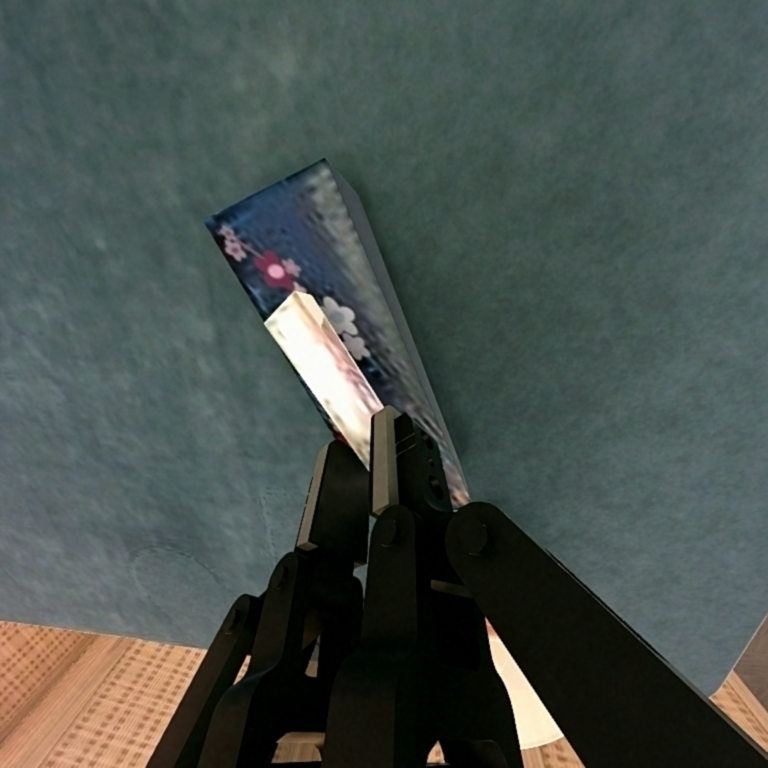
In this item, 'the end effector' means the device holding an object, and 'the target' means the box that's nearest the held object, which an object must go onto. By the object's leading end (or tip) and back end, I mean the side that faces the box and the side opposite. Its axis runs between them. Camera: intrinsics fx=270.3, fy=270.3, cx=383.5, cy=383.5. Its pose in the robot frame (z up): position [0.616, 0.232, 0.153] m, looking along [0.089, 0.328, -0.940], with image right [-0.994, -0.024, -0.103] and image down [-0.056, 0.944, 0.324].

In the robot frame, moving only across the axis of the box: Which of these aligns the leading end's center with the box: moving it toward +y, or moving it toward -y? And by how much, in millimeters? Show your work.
Move to the right ≈ 0.2 mm, along [-1.00, -0.02, 0.00]
Move toward the bottom of the picture ≈ 0.6 mm, along [-0.02, 1.00, 0.00]
y: 0.2 × -0.02 + 0.6 × 1.0 = 0.6 mm
So: +y, 0.6 mm
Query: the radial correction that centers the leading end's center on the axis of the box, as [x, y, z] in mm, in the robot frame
[-0.2, 0.6, 0.0]
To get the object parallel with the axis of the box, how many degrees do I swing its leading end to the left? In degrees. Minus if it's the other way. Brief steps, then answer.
Leading end at (346, 389)
10 mm back along its center line: (334, 396)
If it were straight, that would be at (340, 398)
The difference has a component of 6.1 px to the left
At about 2.67 px/mm, that's 6.1 / 2.67 = 2.3 mm
Its back end leans asin(2.3 / 10) = 13° that way, so its leading end points to the right
So: 13
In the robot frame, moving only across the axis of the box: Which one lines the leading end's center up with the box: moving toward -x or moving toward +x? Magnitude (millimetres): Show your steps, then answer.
Move to the right ≈ 0.2 mm, along [-1.00, -0.02, 0.00]
Move toward the bottom of the picture ≈ 0.6 mm, along [-0.02, 1.00, 0.00]
x: 0.2 × -1.0 + 0.6 × -0.02 = -0.2 mm
So: -x, 0.2 mm
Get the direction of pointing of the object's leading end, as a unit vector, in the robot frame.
[-0.23, 0.09, -0.97]
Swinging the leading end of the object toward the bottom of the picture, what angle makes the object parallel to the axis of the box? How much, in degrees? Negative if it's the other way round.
-5
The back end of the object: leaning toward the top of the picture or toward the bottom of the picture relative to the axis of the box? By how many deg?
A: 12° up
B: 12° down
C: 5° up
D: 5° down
C
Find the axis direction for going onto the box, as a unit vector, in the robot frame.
[0.00, 0.00, -1.00]
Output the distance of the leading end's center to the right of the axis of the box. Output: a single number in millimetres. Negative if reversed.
-0.2
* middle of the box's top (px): (354, 379)
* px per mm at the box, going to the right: 2.2
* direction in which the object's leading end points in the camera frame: [0.33, -0.22, 0.92]
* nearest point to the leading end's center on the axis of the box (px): (347, 391)
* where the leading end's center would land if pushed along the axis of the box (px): (354, 378)
